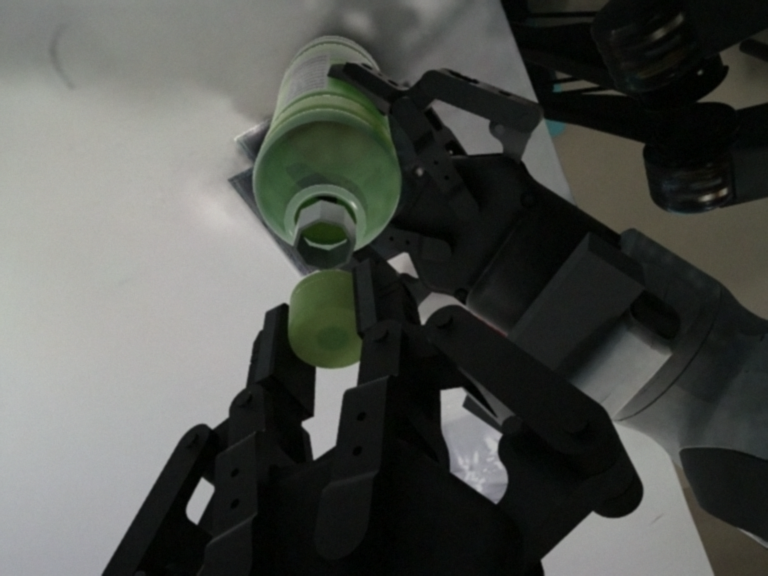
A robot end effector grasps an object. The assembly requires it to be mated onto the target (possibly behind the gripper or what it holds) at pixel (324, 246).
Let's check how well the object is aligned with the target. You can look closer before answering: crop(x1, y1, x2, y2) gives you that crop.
crop(250, 190, 440, 380)
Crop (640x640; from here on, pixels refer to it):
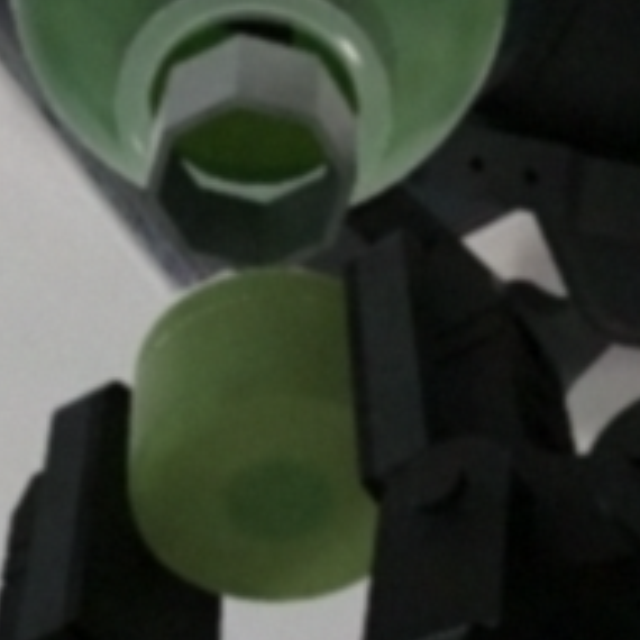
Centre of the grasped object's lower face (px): (277,385)
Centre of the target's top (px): (250,190)
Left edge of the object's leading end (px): (133,382)
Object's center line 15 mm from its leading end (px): (278,480)
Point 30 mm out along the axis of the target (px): (241,343)
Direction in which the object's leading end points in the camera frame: [-0.08, -0.59, 0.80]
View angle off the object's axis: 37.7°
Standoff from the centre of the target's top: 27.2 mm
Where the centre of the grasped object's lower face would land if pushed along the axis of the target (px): (281,244)
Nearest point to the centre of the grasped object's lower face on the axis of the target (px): (242,328)
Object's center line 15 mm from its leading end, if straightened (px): (274,477)
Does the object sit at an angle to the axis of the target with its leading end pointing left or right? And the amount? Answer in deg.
Left, 1.5°
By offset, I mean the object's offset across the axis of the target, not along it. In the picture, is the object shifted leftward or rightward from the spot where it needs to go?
It's shifted rightward.
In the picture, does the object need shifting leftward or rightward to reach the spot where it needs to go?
It needs shifting leftward.
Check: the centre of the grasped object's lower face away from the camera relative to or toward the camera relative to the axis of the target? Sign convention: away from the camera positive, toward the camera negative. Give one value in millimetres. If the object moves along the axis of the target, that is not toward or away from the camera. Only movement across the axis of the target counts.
7.0
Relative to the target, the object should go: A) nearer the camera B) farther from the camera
A
